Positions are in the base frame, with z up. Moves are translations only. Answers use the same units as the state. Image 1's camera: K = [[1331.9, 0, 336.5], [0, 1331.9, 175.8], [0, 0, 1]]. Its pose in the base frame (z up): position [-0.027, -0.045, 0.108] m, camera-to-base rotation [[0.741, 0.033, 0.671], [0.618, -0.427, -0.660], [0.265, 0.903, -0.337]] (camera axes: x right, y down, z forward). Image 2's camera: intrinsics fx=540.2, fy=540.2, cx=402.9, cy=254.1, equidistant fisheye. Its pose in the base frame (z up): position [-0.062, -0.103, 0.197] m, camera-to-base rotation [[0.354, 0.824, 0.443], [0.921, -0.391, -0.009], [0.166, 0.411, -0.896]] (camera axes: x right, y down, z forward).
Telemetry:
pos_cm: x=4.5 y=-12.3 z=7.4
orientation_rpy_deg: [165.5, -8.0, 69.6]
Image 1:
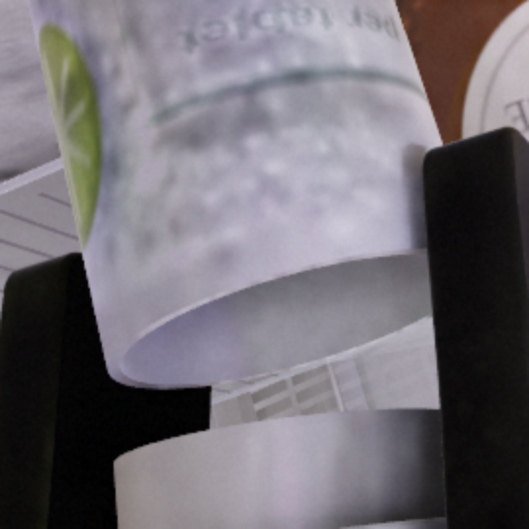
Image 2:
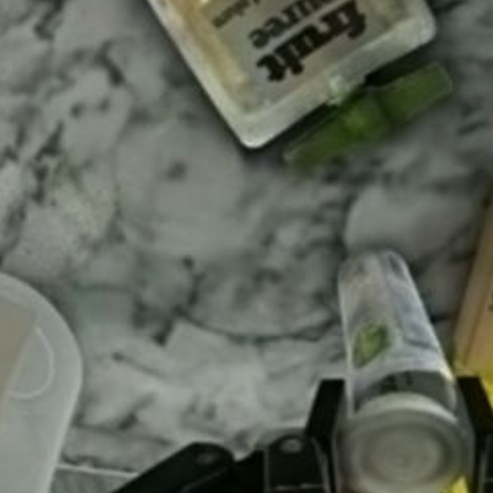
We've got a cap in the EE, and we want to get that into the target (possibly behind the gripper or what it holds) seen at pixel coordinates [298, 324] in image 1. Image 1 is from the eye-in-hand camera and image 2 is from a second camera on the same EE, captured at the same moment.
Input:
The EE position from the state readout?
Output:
x=4.5 y=-12.3 z=7.4
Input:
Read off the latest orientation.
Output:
[165.5, -8.0, 69.6]
